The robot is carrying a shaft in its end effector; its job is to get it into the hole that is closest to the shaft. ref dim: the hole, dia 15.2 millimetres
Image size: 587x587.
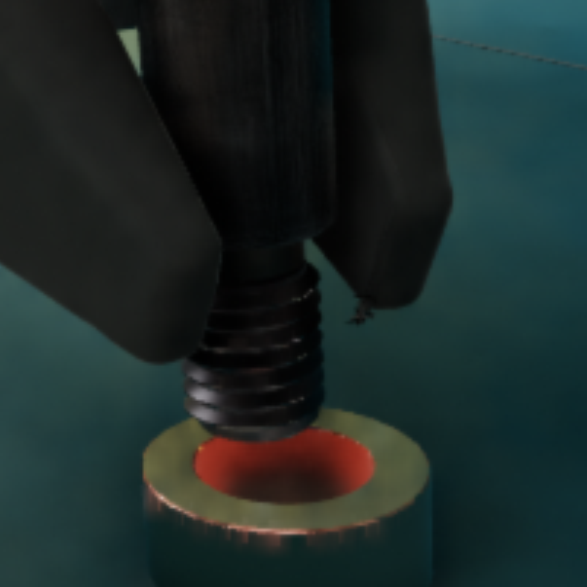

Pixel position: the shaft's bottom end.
[251, 417]
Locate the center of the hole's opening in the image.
[281, 462]
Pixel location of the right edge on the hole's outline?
[372, 462]
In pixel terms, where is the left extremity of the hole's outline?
[193, 461]
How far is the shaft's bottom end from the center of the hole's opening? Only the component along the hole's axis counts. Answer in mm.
6.0 mm
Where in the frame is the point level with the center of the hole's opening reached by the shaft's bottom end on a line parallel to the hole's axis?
[254, 479]
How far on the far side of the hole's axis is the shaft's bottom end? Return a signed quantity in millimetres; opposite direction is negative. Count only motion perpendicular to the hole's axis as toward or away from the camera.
-3.4
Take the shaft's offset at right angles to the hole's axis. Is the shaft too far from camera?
No
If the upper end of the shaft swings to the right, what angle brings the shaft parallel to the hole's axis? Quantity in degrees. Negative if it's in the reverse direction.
+1
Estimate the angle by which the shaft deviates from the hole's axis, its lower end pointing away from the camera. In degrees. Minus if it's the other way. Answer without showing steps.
0
